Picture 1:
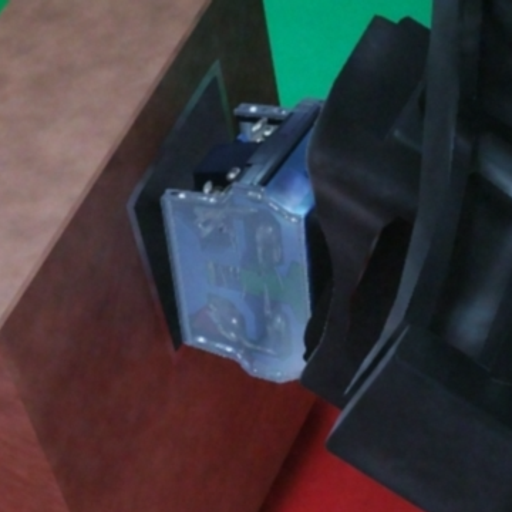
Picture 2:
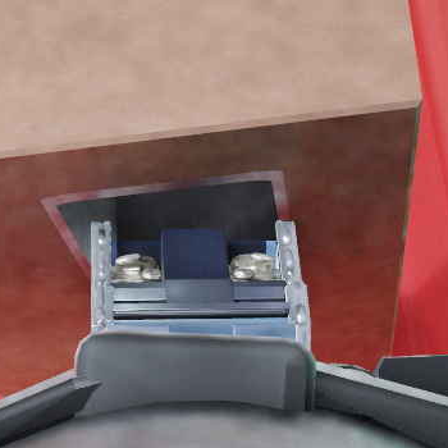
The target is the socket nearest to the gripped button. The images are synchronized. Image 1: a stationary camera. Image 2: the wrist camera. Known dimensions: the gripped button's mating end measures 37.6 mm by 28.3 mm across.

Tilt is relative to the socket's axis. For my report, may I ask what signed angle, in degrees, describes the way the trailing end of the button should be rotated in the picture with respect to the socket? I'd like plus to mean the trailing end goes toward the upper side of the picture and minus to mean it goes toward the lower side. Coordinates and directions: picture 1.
-3°
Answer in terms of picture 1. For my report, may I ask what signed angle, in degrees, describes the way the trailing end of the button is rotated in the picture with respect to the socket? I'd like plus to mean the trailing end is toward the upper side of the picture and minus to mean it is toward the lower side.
+3°
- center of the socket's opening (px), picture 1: x=195, y=217
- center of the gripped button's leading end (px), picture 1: x=211, y=223
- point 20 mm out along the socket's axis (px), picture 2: x=191, y=378
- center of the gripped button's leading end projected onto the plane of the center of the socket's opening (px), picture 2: x=186, y=255
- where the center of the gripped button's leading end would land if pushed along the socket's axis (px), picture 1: x=196, y=219
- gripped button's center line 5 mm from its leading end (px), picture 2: x=189, y=301
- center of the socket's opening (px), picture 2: x=184, y=254
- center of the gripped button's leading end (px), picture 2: x=187, y=271
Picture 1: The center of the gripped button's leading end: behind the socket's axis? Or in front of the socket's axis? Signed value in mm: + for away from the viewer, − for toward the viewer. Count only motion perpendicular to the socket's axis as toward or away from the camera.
+0.6
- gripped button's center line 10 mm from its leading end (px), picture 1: x=265, y=234
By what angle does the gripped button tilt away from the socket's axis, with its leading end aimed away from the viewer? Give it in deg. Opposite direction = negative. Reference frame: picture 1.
+2
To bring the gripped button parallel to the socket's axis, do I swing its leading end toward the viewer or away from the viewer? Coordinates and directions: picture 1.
toward
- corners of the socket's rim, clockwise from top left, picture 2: x=53, y=203, x=272, y=178, x=289, y=294, x=118, y=311
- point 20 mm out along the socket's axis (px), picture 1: x=306, y=246
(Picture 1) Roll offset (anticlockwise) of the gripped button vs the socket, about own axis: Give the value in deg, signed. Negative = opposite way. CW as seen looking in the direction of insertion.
-13
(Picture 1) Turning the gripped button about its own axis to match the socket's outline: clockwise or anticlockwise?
anticlockwise
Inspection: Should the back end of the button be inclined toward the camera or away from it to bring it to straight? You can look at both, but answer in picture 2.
The back end should be inclined 4° away from the camera.
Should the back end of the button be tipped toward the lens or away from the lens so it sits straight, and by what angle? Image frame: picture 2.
Away from the lens, 4°
